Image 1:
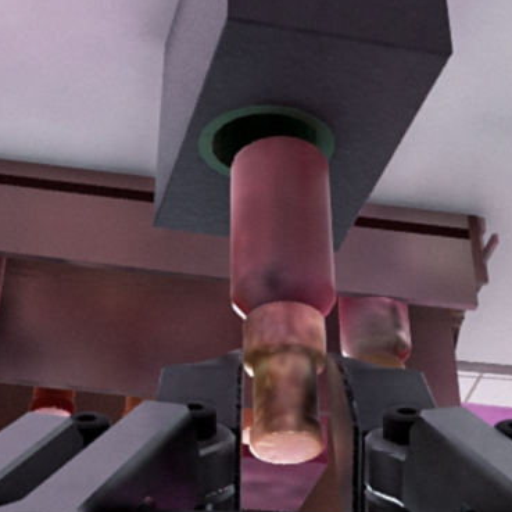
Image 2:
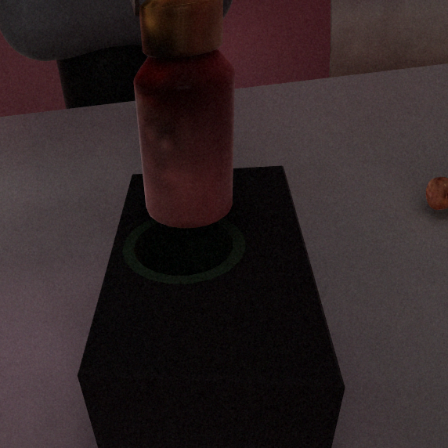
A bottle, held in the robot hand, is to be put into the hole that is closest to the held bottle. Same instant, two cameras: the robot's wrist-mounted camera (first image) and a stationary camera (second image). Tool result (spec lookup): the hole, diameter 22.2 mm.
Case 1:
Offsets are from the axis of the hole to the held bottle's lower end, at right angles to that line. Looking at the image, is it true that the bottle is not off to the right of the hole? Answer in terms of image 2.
No

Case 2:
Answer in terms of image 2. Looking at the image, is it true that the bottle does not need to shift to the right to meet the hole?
Yes

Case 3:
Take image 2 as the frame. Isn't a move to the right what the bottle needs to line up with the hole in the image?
No

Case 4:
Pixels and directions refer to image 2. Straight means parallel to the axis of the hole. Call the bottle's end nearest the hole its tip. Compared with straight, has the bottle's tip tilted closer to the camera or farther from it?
Closer to the camera.

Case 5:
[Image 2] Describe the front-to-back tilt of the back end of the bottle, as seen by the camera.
Leaning away from the camera

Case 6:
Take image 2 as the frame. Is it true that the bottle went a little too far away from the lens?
Yes

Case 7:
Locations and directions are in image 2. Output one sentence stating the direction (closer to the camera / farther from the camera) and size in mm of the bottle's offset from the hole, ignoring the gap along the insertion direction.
The bottle is 4.2 mm farther from the camera.

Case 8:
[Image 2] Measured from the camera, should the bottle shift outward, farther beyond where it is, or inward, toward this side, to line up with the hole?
Inward
